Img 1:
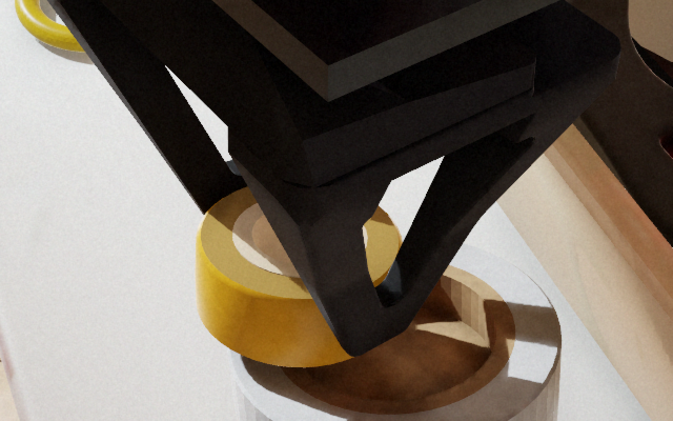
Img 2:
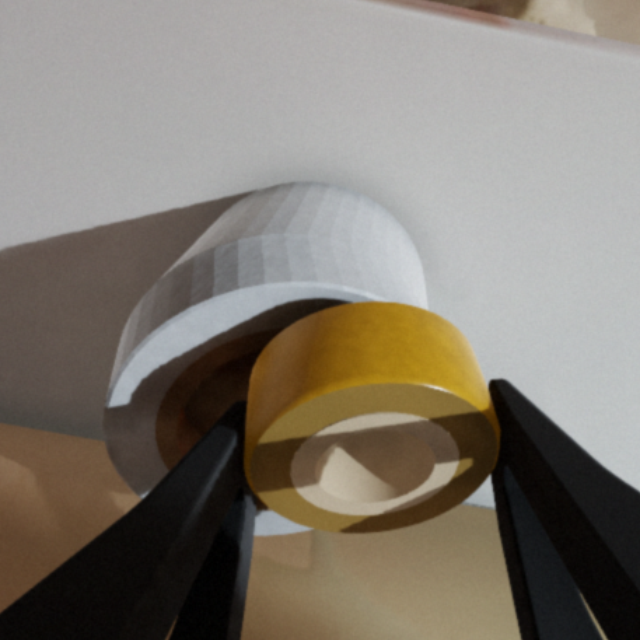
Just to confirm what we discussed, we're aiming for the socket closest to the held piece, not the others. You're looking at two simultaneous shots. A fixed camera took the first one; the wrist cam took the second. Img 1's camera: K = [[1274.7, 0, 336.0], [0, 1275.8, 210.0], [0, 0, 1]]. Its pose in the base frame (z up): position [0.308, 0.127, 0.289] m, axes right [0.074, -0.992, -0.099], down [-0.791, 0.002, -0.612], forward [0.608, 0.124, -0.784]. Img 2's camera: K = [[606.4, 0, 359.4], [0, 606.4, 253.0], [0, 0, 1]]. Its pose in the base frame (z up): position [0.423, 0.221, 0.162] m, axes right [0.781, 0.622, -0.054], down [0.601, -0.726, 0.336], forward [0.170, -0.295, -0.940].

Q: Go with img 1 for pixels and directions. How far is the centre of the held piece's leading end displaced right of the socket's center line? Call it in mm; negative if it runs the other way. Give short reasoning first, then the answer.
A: Leading end at (296, 303), socket at (392, 329)
Gap along the axis ≈ 5.1 mm
Pushed straight in, it lands at (297, 321)
Its miss has a component of 94.1 px left
Scale that way ≈ 4.63 px/mm
Offset = 94.1 / 4.63 = 20.3 mm
So: -20.3

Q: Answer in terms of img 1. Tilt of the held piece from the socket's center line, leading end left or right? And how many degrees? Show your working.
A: Leading end at (296, 303)
10 mm back along its center line: (298, 266)
If it were straight, that would be at (292, 266)
The difference has a component of 5.8 px right
At about 4.74 px/mm, that's 5.8 / 4.74 = 1.2 mm
Its tail end leans asin(1.2 / 10) = 7° that way, so its leading end points left
So: Left, 7°

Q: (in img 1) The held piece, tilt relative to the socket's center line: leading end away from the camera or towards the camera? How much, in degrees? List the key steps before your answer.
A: If it were straight, the held piece would be seen about 52° from end-on
It's seen about 50° from end-on
Its tail end leans 52 - 50 = 2° towards the camera, so its leading end points away from the camera
So: Away, 2°

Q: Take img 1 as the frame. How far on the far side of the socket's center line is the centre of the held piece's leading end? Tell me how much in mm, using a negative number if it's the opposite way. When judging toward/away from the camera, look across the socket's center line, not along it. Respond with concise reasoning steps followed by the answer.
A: Img 1: leading end at (296, 303), socket at (392, 329)
Img 2: leading end at (364, 382), socket at (288, 428)
Let g be the gap along the axis, d the offset away from img 1's camera, and s the offset to the right in img 1
s ≈ -20.3 mm
In img 1 it looks 6.5 mm out along the axis: 0.77 g + 0.64 d + 0.03 s = 6.5
In img 2 it looks 15.1 mm across the axis (right is positive): 0.85 d - 0.53 s = 15.1
Solving: g = 5.0 mm, d = 5.1 mm
So: 5.1
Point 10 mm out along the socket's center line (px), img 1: (391, 293)
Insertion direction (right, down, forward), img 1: [0.06, 0.83, 0.56]
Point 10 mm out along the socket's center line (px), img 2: (292, 467)
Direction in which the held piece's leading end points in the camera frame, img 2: [-0.09, -0.59, 0.80]
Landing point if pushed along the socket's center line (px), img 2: (359, 364)

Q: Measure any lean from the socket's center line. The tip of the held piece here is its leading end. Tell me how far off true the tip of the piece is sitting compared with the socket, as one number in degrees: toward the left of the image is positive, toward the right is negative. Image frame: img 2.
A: -6°

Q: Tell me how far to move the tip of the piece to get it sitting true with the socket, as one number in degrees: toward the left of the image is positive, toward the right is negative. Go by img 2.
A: 6°
